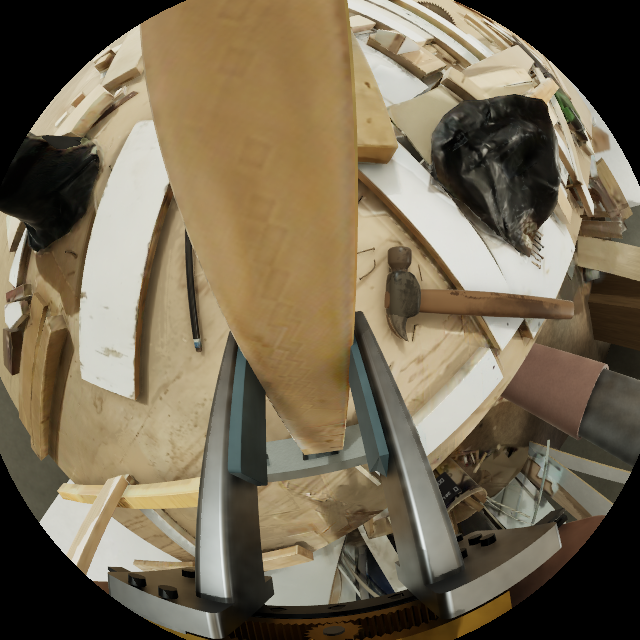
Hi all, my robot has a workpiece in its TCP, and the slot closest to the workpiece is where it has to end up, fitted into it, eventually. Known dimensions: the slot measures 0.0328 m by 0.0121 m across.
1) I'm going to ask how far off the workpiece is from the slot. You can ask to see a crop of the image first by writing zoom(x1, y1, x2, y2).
zoom(250, 380, 390, 520)
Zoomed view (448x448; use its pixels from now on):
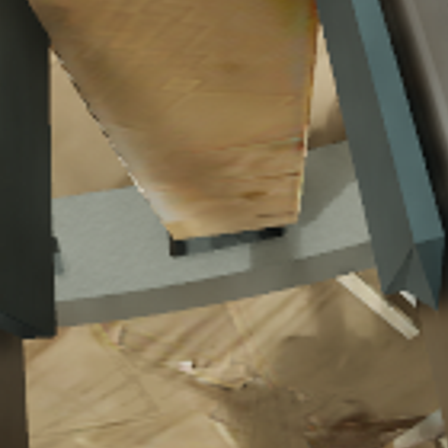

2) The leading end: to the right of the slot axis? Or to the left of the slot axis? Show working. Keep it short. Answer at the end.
Leading end at (232, 211), slot at (224, 227)
Gap along the axis ≈ 19.7 mm
Pushed straight in, it lands at (237, 230)
Its miss has a component of 11.8 px to the right
Scale that way ≈ 3.61 px/mm
Offset = 11.8 / 3.61 = 3.3 mm
So: right

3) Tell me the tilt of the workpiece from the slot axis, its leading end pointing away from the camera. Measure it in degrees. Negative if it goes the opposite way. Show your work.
If it were straight, the workpiece would be seen about 17° from end-on
It's seen about 12° from end-on
Its tail end leans 17 - 12 = 5° nearer to the camera, so its leading end points further from the camera
So: 5

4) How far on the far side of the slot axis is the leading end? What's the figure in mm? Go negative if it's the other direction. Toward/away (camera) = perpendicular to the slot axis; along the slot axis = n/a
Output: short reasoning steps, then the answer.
Leading end at (232, 211), slot at (224, 227)
Gap along the axis ≈ 19.7 mm
Pushed straight in, it lands at (237, 230)
Its miss has a component of 6.3 px nearer to the camera
Scale that way ≈ 3.33 px/mm
Offset = 6.3 / 3.33 = 1.9 mm
So: -1.9

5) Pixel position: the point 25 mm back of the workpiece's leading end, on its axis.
(226, 190)

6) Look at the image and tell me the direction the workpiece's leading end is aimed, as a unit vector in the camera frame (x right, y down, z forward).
[0.06, 0.67, 0.74]

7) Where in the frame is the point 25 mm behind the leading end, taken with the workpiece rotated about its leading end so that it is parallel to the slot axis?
(225, 182)
